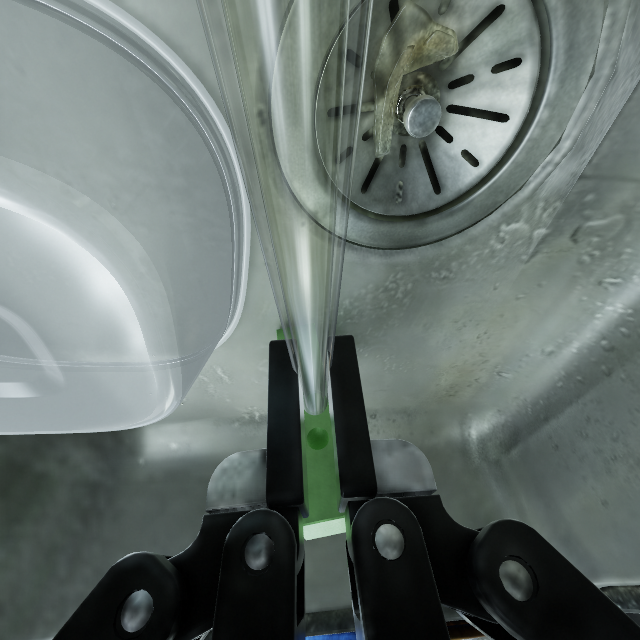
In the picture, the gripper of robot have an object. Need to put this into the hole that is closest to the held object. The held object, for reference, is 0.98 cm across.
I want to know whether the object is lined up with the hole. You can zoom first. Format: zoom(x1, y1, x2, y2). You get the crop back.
zoom(240, 330, 390, 480)
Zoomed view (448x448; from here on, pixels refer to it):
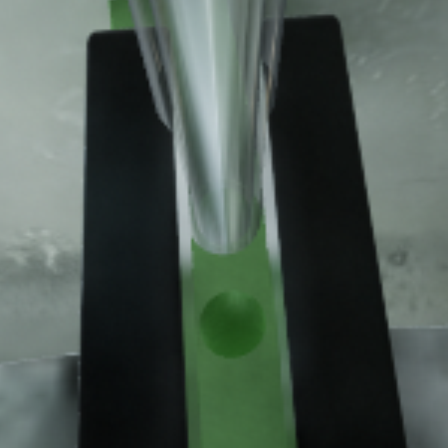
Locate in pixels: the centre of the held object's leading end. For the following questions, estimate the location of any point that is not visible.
(223, 216)
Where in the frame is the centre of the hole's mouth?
(232, 323)
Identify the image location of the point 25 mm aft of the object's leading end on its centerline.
(220, 170)
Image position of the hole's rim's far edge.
(226, 291)
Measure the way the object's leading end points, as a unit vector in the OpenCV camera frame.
[0.00, 0.43, 0.90]
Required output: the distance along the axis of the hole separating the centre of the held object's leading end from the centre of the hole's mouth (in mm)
34.0
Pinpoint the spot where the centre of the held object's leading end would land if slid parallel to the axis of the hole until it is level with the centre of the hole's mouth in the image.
(242, 312)
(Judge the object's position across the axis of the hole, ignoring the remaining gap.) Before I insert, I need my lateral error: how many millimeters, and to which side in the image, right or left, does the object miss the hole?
1.8 mm, right
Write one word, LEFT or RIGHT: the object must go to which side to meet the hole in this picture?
LEFT
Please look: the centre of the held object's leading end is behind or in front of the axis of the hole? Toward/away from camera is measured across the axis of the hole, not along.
behind
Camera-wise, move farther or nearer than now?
Nearer
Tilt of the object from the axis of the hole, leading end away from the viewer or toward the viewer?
away
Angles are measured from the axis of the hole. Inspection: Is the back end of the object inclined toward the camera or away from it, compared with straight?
The back end is inclined 15° toward the camera.
